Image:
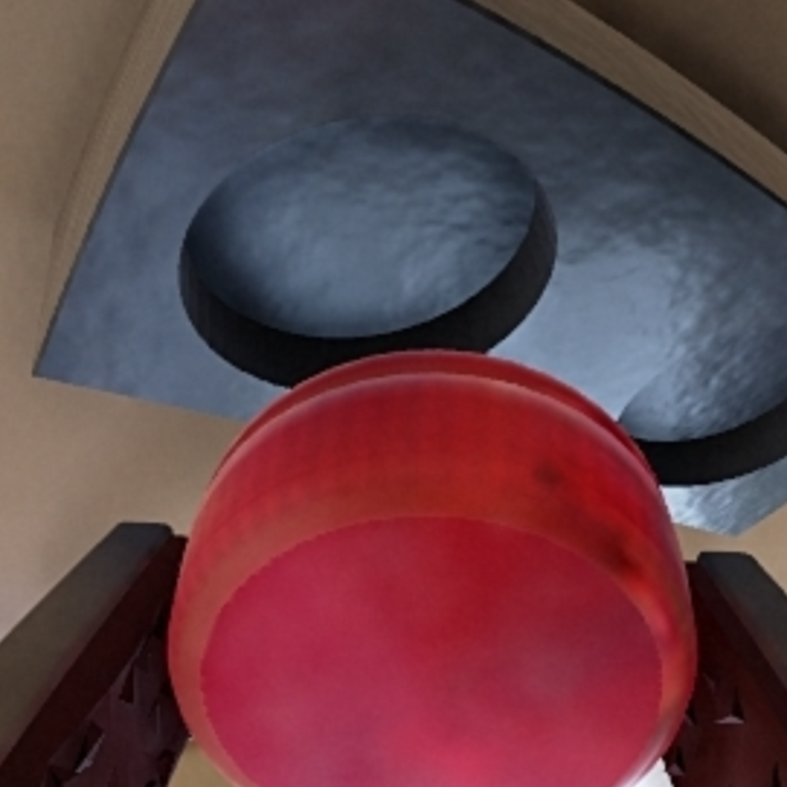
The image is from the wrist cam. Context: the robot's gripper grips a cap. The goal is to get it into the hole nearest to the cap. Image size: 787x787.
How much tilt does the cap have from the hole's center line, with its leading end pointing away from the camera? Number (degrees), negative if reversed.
28
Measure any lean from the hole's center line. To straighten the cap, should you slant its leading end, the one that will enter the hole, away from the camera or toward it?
toward
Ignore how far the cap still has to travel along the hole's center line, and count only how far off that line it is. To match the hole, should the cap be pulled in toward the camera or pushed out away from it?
Pushed out
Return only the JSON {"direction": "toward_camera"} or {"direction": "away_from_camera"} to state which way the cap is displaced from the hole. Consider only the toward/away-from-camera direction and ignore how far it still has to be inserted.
{"direction": "toward_camera"}
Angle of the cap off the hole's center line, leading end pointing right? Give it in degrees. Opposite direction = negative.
7
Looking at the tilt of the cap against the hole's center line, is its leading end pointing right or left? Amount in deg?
right, 7°
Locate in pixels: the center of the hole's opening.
(371, 275)
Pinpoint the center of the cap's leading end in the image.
(434, 569)
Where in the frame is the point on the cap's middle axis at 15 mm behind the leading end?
(431, 690)
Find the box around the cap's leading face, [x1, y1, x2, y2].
[201, 348, 668, 730]
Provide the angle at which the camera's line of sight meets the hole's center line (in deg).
44°
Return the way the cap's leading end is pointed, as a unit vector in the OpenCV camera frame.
[-0.01, -0.56, 0.83]
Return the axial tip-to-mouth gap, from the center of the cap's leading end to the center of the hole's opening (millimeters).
39 mm
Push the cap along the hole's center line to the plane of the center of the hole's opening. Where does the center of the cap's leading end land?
(375, 260)
